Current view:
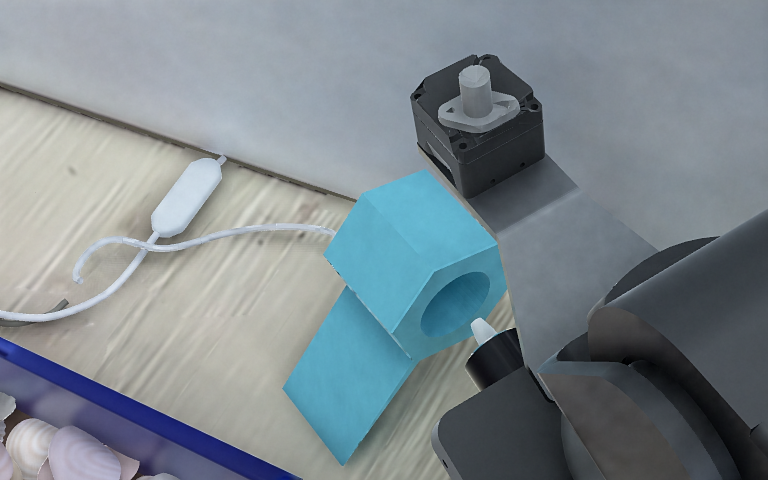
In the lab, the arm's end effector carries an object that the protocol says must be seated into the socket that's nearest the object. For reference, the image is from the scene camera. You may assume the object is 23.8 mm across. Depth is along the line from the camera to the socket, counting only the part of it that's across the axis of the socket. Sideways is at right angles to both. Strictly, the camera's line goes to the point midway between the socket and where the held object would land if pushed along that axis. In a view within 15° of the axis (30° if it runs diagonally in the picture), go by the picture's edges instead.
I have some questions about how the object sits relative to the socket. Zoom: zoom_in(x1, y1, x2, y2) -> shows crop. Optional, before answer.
zoom_in(390, 230, 550, 390)
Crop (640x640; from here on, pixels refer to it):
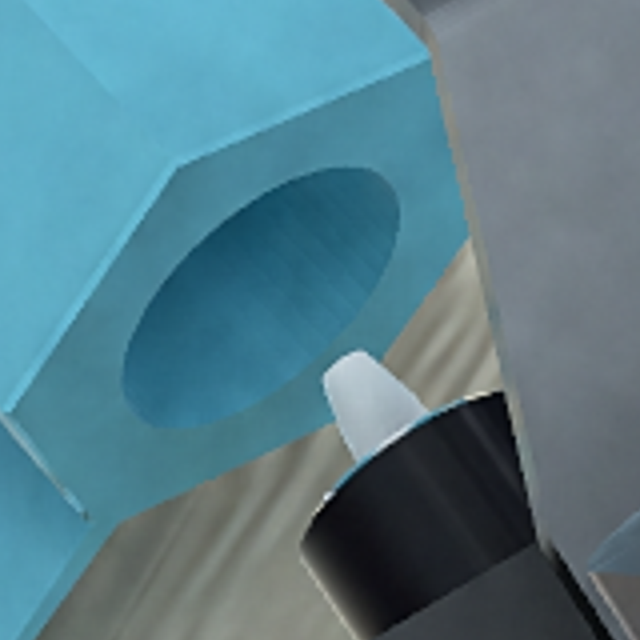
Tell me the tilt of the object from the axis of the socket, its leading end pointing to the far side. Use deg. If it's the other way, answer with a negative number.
-6
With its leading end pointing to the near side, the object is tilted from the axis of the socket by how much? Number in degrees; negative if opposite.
6
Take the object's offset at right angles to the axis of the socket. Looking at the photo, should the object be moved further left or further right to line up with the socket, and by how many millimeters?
Further left, 1 mm
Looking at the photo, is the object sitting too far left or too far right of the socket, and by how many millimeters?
Too far right, 1 mm
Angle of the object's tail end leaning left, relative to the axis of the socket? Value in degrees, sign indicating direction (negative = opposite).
7
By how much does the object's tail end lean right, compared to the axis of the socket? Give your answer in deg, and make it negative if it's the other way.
-7
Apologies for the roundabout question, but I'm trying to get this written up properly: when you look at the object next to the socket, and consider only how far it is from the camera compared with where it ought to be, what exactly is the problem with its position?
It's too far from the camera
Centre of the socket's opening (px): (262, 299)
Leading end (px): (344, 367)
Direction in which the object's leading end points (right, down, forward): [-0.51, -0.74, 0.44]
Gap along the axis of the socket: 8 mm
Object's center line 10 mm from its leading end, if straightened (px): (418, 448)
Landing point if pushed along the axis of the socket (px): (284, 302)
